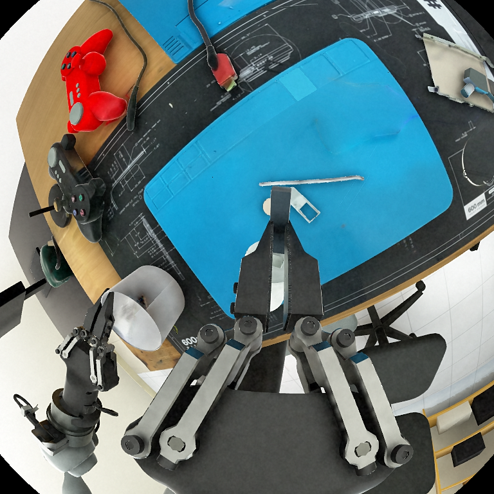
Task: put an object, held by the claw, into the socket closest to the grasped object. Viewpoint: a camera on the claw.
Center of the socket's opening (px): (271, 259)
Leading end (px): (277, 250)
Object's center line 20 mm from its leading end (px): (278, 229)
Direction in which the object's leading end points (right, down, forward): [0.06, 0.61, 0.79]
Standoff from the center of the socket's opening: 0.60 cm
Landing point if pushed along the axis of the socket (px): (275, 256)
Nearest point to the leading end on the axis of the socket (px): (273, 254)

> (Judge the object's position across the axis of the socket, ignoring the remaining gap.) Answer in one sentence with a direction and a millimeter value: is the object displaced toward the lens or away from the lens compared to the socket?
It is displaced 3.6 mm away from the lens.

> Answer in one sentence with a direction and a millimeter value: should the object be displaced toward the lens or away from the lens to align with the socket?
It should be displaced 3.6 mm toward the lens.

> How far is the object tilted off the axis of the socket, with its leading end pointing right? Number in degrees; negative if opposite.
7

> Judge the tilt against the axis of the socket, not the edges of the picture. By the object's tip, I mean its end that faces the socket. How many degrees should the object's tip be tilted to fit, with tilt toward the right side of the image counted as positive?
-7°

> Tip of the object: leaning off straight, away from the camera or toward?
Away

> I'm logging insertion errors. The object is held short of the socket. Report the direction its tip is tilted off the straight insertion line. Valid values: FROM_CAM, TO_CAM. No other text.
FROM_CAM

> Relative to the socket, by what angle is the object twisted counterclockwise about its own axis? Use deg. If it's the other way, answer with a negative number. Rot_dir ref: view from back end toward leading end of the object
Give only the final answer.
4

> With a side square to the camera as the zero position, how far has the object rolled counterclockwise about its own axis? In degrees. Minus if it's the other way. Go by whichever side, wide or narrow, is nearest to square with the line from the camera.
-6
